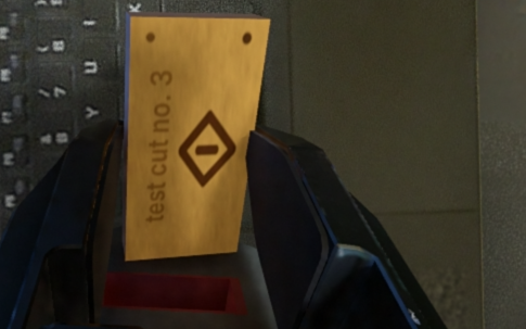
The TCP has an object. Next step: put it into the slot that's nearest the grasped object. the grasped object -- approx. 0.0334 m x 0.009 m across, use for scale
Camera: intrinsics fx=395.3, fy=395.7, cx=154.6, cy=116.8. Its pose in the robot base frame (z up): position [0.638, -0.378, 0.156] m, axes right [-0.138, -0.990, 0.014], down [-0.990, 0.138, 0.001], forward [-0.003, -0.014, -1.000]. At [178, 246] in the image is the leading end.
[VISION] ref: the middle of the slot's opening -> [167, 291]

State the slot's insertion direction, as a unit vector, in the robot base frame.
[-0.92, 0.18, -0.35]
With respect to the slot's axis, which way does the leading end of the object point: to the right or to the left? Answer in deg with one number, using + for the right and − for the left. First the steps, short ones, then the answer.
Leading end at [178, 246]
50 mm back along its center line: [192, 88]
If it were straight, that would be at [193, 87]
The difference has a component of 1.9 px to the left
At about 3.92 px/mm, that's 1.9 / 3.92 = 0.5 mm
Its back end leans asin(0.5 / 50) = 1° that way, so its leading end points to the right
Final answer: 1
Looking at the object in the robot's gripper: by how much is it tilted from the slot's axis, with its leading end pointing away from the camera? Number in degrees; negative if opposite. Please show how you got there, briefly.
If it were straight, the object would be seen about 52° from end-on
It's seen about 50° from end-on
Its back end leans 52 - 50 = 2° nearer to the camera, so its leading end points further from the camera
Final answer: 2
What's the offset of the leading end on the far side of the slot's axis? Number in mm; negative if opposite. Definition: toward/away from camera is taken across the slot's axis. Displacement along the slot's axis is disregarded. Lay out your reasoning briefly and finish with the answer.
Leading end at [178, 246], slot at [167, 291]
Gap along the axis ≈ 3.3 mm
Pushed straight in, it lands at [178, 255]
Its miss has a component of 36.9 px further from the camera
Scale that way ≈ 2.49 px/mm
Offset = 36.9 / 2.49 = 14.8 mm
Final answer: 14.8
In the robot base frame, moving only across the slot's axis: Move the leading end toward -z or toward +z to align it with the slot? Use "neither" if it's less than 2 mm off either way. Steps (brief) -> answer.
Move to the right ≈ -2.1 mm, along [-0.23, -0.97, 0.09]
Move further from the camera ≈ -14.8 mm, along [0.32, -0.17, -0.93]
z: -2.1 × 0.09 + -14.8 × -0.93 = 13.6 mm
Final answer: +z
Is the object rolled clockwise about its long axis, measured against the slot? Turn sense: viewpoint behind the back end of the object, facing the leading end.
No
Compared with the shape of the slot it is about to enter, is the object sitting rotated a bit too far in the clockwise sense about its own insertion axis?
No
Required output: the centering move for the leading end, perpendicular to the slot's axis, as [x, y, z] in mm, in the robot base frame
[-4.4, 4.5, 13.6]
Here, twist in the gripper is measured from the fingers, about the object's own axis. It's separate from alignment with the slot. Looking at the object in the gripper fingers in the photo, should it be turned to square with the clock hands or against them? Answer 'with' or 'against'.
with
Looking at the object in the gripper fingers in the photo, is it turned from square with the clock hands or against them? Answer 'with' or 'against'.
against
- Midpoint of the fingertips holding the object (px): [187, 129]
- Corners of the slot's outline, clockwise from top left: [104, 272], [229, 279], [237, 311], [98, 304]
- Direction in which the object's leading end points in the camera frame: [-0.04, 0.93, 0.37]
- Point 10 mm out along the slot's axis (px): [170, 261]
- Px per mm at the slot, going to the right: 3.7
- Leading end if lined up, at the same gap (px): [168, 281]
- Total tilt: 1°
